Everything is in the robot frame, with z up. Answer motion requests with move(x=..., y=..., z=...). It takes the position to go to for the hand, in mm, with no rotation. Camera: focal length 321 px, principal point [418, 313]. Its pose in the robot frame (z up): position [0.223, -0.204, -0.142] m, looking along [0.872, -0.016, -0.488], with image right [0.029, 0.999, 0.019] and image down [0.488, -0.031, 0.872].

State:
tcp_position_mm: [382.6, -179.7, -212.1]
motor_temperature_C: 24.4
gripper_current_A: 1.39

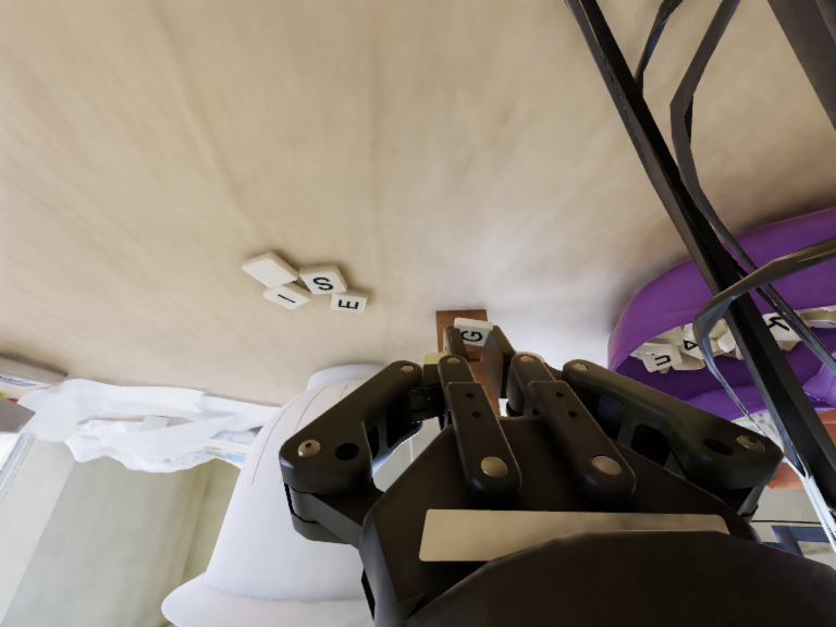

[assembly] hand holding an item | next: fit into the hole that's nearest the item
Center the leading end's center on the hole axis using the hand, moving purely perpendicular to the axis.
move(x=382.6, y=-180.7, z=-208.9)
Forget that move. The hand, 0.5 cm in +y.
move(x=382.6, y=-174.7, z=-212.1)
